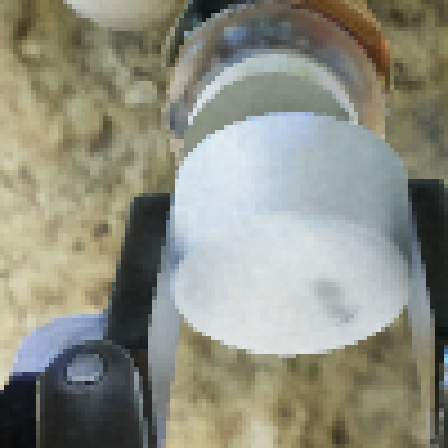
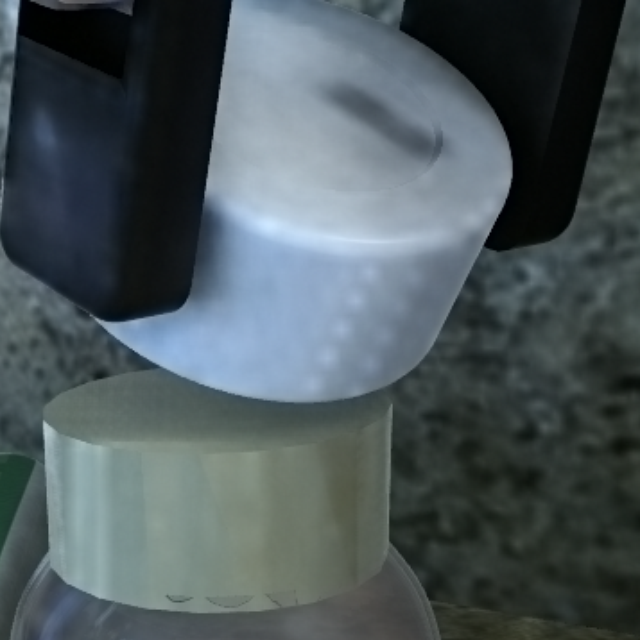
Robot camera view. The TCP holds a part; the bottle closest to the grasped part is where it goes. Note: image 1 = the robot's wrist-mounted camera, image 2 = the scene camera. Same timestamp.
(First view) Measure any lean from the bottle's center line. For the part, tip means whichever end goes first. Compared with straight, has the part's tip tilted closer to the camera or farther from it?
Closer to the camera.
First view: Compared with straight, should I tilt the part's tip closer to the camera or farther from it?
Farther from the camera.
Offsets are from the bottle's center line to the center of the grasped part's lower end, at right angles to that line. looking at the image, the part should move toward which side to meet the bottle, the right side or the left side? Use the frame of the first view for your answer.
the left side
